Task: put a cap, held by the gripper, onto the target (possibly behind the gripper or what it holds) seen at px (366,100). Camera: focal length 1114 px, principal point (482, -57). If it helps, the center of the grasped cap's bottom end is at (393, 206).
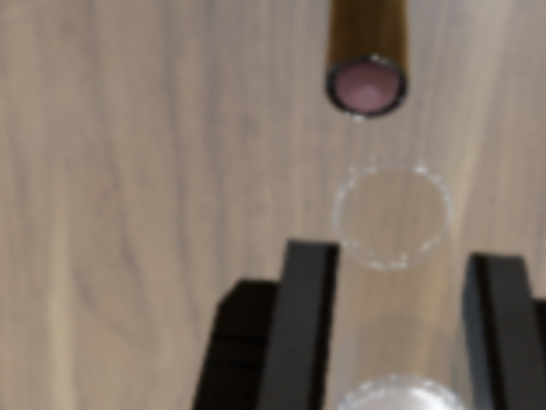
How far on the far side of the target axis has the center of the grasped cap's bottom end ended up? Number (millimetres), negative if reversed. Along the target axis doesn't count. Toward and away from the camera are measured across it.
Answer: -2.8
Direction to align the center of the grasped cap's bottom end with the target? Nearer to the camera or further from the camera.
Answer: further
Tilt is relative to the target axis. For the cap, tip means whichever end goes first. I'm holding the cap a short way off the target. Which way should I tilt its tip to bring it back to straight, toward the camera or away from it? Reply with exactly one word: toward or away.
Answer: toward
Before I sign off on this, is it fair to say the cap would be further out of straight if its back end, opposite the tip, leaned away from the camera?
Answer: No
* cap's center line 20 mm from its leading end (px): (395, 279)
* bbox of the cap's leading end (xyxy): [334, 153, 451, 257]
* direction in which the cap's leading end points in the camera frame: [-0.09, -0.28, 0.96]
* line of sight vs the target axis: 43.3 degrees
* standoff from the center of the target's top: 26.8 mm
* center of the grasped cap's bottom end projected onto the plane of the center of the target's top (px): (392, 88)
